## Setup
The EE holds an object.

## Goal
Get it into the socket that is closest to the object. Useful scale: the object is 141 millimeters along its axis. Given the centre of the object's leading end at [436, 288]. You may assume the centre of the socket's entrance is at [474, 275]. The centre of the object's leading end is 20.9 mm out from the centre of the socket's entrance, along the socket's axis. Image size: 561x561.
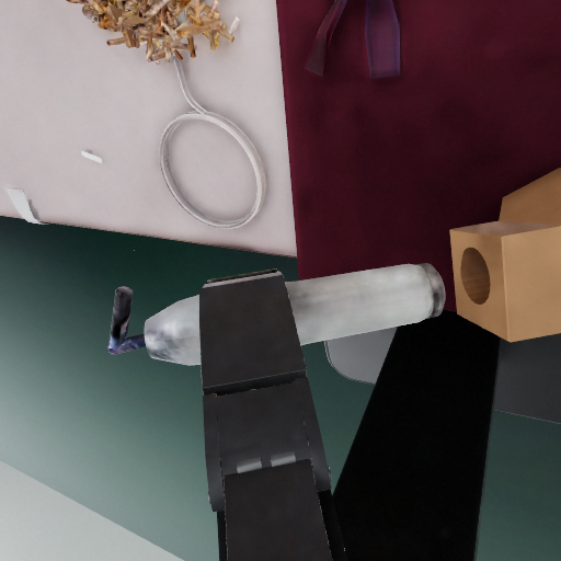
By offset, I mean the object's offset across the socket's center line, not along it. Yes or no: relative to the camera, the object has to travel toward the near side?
No

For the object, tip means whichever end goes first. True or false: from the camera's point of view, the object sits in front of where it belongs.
True

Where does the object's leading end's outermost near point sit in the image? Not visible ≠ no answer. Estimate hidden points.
[446, 287]

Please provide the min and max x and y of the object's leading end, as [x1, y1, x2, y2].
[426, 265, 447, 312]

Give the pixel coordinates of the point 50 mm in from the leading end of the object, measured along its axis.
[322, 308]

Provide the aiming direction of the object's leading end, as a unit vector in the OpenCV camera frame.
[0.98, -0.17, 0.05]

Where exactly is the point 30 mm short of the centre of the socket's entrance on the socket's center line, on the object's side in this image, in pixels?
[409, 287]

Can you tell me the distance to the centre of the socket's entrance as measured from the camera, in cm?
21.2 cm

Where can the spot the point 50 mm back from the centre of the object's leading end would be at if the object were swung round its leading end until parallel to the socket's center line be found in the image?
[322, 308]

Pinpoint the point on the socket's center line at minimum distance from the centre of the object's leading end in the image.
[428, 283]

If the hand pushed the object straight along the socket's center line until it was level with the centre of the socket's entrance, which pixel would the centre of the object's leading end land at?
[484, 280]
